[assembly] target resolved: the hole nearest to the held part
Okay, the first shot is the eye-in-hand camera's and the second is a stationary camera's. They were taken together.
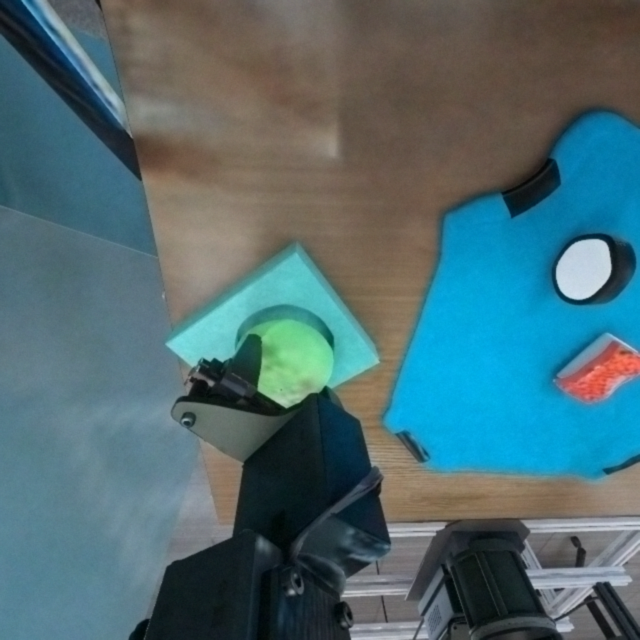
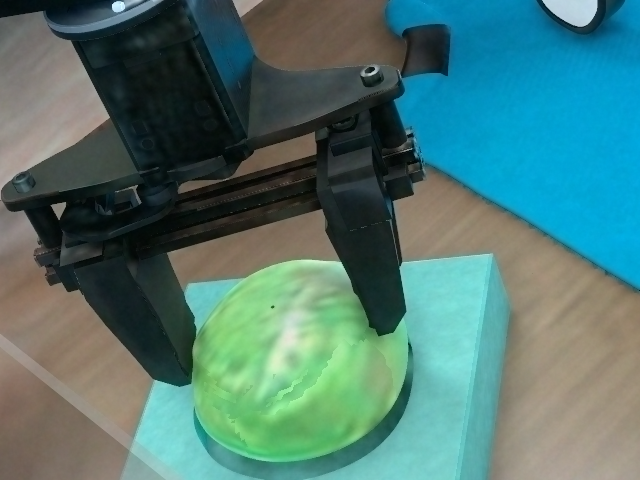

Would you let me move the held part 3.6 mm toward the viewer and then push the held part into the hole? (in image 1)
Yes. It's already straight, so go ahead.
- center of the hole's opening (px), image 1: (284, 349)
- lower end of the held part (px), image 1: (284, 360)
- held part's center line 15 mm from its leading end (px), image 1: (282, 375)
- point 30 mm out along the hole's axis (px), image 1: (281, 379)
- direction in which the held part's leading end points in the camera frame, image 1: [-0.02, -0.51, 0.86]
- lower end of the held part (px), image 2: (304, 373)
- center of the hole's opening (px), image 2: (304, 385)
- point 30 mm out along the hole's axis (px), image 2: (268, 312)
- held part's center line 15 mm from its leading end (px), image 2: (286, 337)
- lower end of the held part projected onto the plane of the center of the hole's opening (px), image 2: (313, 390)
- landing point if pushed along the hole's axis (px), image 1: (284, 353)
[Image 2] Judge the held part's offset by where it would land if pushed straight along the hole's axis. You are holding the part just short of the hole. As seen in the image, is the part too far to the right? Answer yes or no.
Yes
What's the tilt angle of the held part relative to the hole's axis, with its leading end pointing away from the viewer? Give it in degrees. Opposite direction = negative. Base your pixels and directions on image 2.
0
